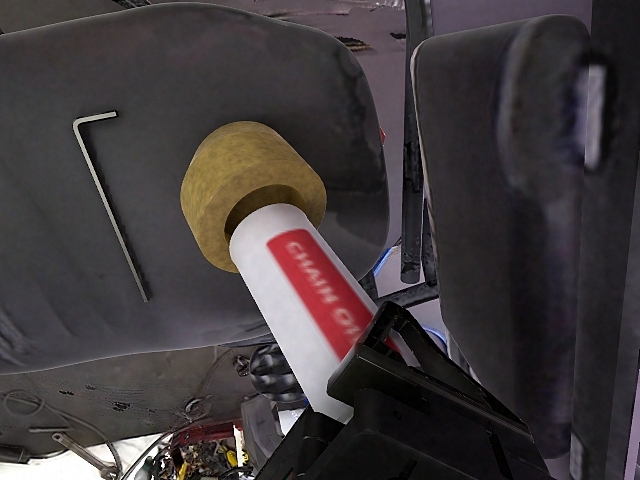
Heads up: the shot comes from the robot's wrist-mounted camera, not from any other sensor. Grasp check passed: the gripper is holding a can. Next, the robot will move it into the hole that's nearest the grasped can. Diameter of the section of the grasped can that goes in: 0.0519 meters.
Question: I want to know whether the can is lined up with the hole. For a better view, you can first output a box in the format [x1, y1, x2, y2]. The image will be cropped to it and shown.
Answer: [130, 120, 380, 370]
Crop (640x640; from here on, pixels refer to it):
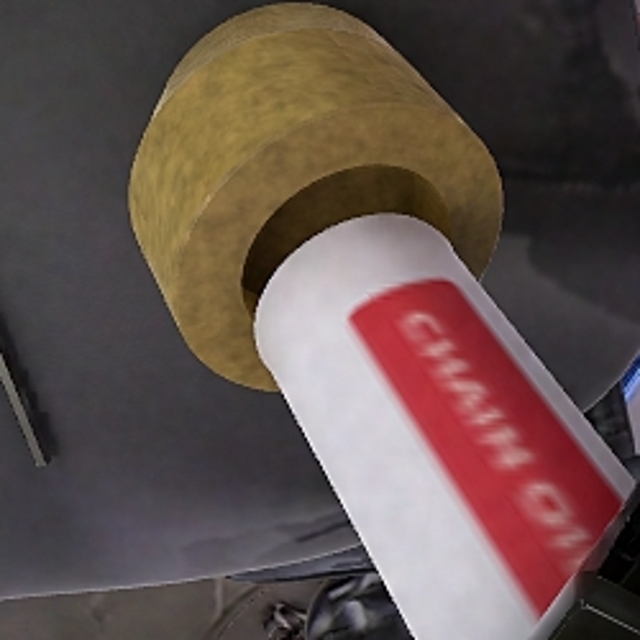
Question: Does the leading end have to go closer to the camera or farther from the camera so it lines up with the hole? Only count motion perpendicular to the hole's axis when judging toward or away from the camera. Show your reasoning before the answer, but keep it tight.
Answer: Leading end at (357, 302), hole at (350, 261)
Gap along the axis ≈ 3.5 mm
Pushed straight in, it lands at (351, 293)
Its miss has a component of 27.0 px farther from the camera
Scale that way ≈ 2.95 px/mm
Offset = 27.0 / 2.95 = 9.2 mm
So: closer
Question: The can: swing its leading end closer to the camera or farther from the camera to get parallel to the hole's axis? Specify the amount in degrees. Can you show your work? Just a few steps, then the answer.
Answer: If it were straight, the can would be seen about 47° from end-on
It's seen about 48° from end-on
Its tail end leans 48 - 47 = 1° farther from the camera, so its leading end points closer to the camera
So: 1 deg farther
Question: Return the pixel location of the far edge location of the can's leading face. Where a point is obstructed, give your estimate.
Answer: (396, 357)
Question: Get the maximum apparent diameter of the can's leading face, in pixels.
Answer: 218
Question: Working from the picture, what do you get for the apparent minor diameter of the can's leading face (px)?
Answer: 147
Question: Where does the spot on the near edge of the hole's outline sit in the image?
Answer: (302, 188)
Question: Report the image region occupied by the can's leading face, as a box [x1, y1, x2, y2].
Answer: [252, 212, 453, 383]
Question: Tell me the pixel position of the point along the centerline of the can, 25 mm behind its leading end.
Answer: (403, 371)
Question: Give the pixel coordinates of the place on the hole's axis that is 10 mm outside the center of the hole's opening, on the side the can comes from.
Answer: (368, 287)
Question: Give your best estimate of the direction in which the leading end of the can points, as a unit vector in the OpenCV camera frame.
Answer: [-0.49, -0.62, 0.61]
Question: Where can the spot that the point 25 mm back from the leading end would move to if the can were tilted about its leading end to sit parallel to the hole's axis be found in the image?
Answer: (403, 371)
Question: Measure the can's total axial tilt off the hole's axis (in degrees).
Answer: 1
